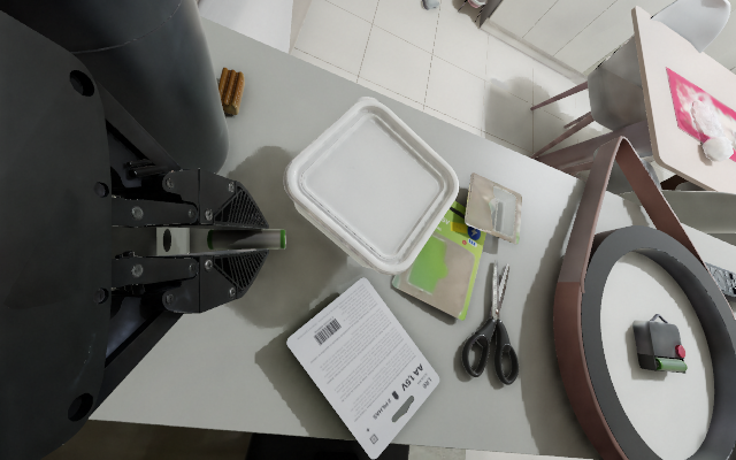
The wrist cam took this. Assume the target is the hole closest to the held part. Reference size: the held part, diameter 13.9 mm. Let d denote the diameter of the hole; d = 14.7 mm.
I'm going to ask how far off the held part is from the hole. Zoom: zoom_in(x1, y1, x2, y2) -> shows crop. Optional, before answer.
zoom_in(130, 170, 290, 330)
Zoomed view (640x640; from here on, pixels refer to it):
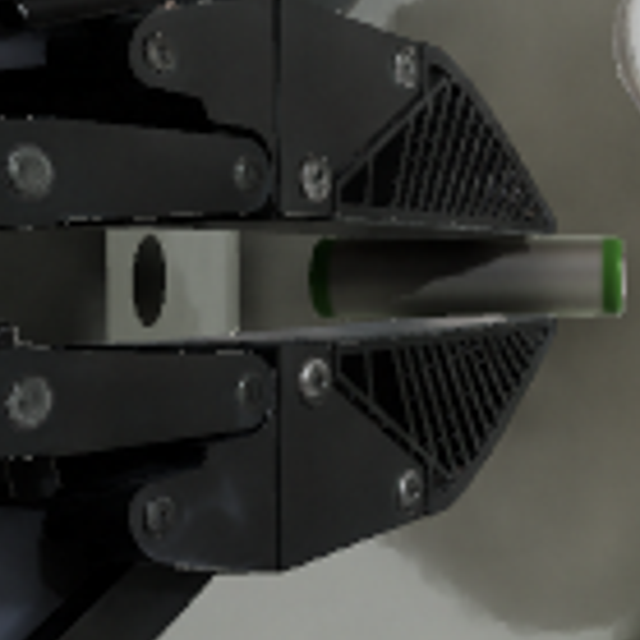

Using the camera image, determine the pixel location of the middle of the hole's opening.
(149, 280)

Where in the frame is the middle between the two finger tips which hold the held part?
(478, 277)

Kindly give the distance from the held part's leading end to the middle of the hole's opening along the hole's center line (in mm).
21.7

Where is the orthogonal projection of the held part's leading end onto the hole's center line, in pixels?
(306, 279)

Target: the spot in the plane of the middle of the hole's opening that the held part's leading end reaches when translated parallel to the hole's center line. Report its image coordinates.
(160, 278)

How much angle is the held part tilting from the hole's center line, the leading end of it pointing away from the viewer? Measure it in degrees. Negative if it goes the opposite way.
4.4

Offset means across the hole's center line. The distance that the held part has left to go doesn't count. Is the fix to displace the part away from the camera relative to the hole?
No

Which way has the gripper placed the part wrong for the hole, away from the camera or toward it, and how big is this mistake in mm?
Away from the camera, 4.9 mm.

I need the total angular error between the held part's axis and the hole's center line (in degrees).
4.4
